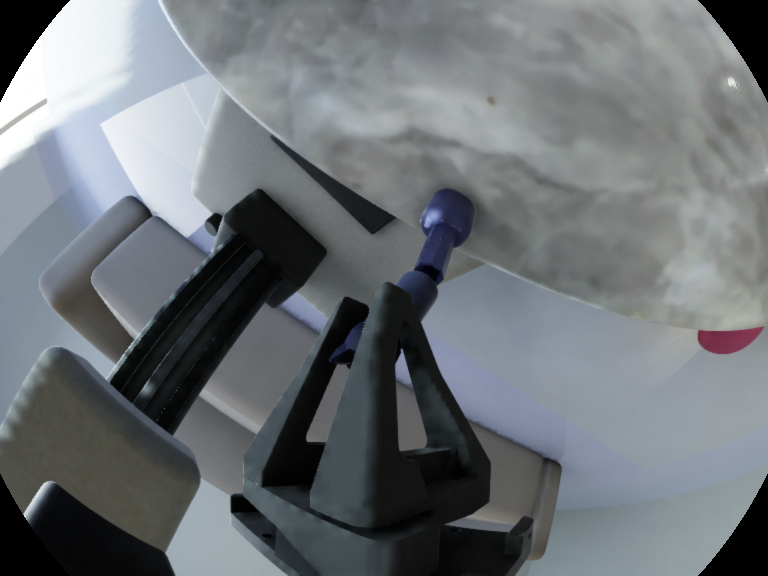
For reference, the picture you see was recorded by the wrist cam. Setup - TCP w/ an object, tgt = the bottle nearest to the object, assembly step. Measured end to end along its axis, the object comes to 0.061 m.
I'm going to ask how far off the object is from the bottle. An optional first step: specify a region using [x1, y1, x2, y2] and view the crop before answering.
[360, 240, 460, 340]
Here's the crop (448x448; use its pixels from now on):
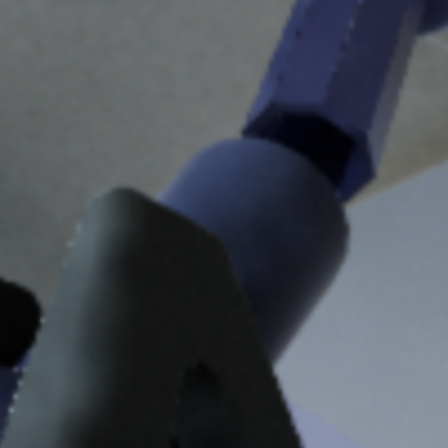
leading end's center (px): [261, 220]
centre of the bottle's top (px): [307, 155]
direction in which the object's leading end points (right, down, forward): [0.47, -0.49, 0.74]
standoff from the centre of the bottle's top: 10 mm
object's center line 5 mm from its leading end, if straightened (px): [248, 252]
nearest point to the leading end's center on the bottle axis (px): [284, 215]
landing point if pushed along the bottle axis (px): [285, 161]

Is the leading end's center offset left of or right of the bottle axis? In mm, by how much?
left, 2 mm

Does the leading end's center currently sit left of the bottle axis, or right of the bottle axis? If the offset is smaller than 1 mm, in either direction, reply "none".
left

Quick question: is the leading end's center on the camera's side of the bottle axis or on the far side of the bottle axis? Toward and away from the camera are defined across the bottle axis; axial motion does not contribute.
far side

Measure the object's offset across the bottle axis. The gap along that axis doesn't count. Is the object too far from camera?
Yes

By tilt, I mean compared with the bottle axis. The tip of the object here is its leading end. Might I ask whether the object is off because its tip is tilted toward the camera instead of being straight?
No

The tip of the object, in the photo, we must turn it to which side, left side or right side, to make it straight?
left
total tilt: 14°
